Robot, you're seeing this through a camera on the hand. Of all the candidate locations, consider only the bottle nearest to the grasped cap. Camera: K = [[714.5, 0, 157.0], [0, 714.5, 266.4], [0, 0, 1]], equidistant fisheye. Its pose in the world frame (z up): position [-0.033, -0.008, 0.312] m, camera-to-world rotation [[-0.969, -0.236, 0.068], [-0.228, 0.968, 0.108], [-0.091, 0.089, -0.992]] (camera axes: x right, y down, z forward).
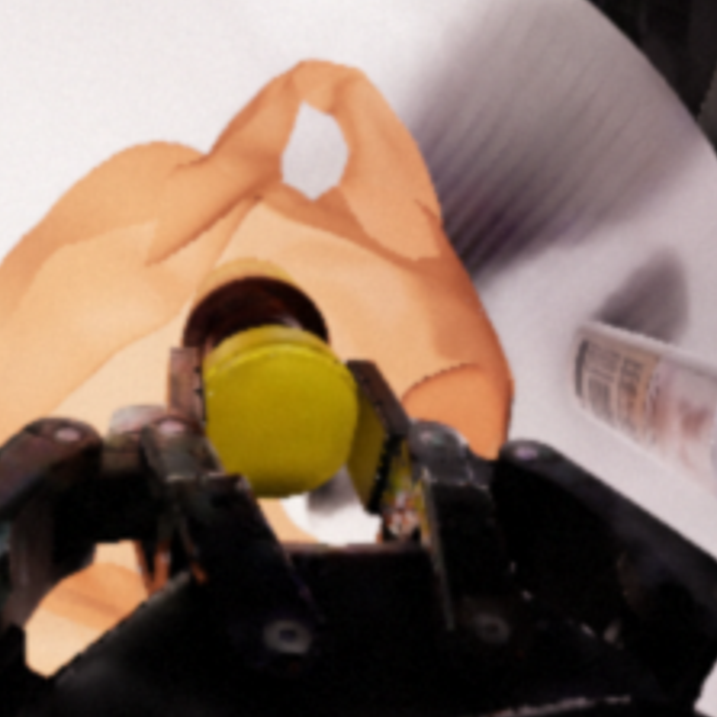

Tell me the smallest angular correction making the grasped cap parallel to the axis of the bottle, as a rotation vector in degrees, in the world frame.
[9, 7, 0]

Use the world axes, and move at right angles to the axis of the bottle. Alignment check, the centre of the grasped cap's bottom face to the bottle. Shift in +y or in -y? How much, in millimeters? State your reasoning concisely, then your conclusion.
Move right ≈ -0.7 mm, along [-0.97, -0.23, 0.00]
Move down in the image ≈ 0.1 mm, along [-0.23, 0.97, 0.00]
y: -0.7 × -0.23 + 0.1 × 0.97 = 0.3 mm
Answer: 0.3 mm +y

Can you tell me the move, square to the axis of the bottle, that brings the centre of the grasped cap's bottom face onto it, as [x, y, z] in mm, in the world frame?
[0.7, 0.3, 0.0]

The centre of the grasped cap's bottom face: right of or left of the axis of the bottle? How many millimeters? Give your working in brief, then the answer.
Leading end at [270, 403], bottle at [260, 370]
Gap along the axis ≈ 35.2 mm
Pushed straight on, it lands at [262, 369]
Its miss has a component of 2.5 px right
Scale that way ≈ 3.43 px/mm
Offset = 2.5 / 3.43 = 0.7 mm
Answer: 0.7 mm right

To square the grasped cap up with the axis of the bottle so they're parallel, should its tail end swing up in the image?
Yes

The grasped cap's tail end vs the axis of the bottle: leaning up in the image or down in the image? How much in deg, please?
10° down

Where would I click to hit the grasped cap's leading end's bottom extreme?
[265, 473]

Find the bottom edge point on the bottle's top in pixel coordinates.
[258, 422]

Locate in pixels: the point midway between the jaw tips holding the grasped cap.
[267, 390]

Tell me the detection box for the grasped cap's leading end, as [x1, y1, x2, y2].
[188, 326, 350, 472]

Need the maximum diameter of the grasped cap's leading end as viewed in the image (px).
164

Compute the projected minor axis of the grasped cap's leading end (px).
144

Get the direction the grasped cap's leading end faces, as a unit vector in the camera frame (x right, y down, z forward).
[0.01, -0.26, 0.97]

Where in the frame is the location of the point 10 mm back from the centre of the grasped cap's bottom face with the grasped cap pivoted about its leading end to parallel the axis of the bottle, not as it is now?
[272, 415]

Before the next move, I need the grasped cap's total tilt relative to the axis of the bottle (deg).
11
